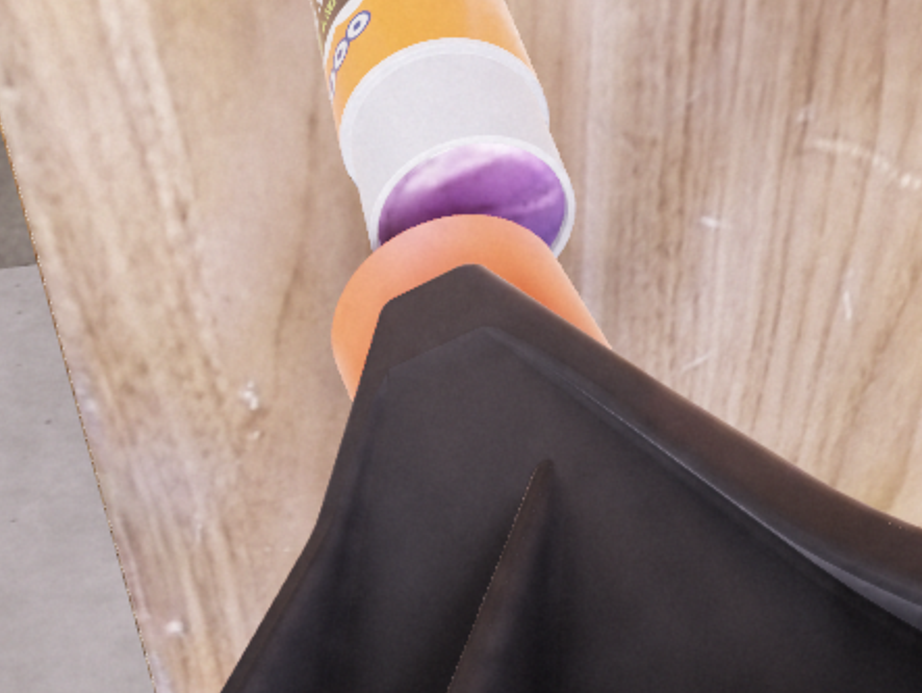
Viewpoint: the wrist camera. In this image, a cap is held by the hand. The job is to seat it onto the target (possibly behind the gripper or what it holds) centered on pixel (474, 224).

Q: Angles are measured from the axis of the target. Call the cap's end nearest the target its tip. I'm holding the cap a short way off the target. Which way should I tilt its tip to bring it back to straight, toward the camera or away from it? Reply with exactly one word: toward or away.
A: toward

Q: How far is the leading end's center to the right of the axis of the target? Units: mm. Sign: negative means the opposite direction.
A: -5.6

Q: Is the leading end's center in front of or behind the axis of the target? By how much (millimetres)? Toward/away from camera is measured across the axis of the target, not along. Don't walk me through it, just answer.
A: Behind, 2.5 mm

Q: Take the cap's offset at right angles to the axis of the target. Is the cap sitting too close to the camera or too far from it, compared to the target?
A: Too far

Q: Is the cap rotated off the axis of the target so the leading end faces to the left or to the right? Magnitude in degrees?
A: Left, 8 deg

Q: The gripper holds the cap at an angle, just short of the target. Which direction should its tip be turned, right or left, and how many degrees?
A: Right, 8 degrees
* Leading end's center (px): (450, 318)
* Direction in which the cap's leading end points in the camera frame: [-0.31, -0.51, 0.80]
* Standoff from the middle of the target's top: 11.9 mm
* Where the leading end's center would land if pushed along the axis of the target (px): (432, 253)
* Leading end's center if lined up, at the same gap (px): (494, 289)
